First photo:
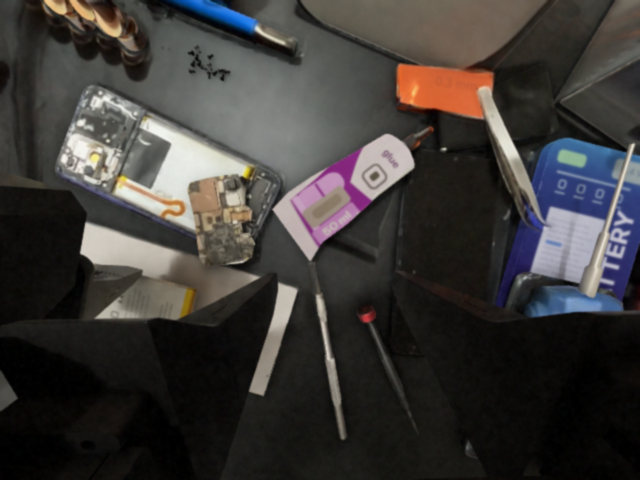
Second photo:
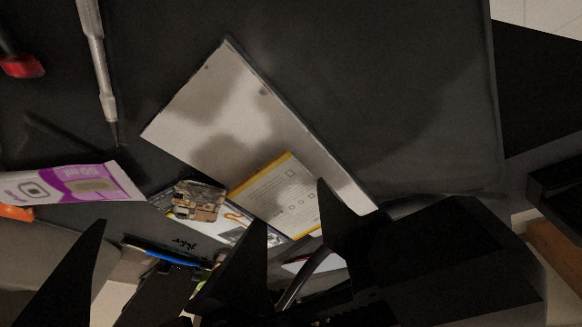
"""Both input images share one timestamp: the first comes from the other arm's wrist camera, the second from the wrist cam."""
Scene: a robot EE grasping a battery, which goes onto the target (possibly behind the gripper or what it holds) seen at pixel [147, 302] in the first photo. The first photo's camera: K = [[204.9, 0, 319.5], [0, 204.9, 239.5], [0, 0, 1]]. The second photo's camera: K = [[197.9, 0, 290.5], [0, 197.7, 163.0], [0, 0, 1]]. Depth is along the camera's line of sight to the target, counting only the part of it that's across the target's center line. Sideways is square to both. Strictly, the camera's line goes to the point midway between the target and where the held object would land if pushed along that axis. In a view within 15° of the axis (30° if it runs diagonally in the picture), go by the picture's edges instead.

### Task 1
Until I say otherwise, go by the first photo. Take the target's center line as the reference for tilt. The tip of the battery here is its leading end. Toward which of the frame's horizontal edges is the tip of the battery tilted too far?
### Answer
Toward the top edge
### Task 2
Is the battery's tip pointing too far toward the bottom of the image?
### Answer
No
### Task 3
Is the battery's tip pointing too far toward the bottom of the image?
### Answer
No
